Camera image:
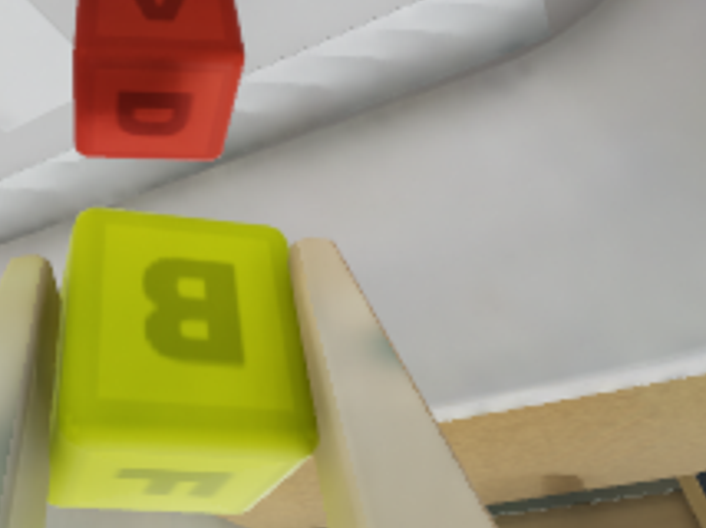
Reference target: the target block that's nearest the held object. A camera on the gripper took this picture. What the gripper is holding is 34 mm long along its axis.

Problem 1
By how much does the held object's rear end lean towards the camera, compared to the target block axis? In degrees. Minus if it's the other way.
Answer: 1

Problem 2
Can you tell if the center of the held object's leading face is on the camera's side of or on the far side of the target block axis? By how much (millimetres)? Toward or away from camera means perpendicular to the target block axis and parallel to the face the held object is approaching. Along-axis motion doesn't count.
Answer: Far side, 1 mm

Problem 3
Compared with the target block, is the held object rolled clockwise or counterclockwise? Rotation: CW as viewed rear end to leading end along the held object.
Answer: Clockwise

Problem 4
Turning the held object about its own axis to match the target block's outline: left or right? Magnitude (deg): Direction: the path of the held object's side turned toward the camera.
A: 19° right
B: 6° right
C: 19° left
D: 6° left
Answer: D

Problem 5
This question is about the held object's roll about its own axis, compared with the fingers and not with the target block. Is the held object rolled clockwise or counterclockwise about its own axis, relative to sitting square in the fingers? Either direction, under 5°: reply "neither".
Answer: Clockwise

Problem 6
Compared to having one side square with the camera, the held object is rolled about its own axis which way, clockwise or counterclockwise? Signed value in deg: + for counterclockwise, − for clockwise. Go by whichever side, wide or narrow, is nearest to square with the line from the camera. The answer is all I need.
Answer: -13

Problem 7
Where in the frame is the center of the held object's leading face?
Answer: (164, 264)

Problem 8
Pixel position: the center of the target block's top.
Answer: (154, 114)

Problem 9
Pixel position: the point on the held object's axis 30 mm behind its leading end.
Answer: (168, 450)

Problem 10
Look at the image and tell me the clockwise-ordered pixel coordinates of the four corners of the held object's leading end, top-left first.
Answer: (80, 198), (285, 220), (229, 315), (60, 301)

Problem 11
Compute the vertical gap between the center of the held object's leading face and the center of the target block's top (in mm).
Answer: 35 mm

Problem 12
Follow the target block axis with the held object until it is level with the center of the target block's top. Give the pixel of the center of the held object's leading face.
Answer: (157, 117)

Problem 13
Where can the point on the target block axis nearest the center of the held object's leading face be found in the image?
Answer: (161, 261)
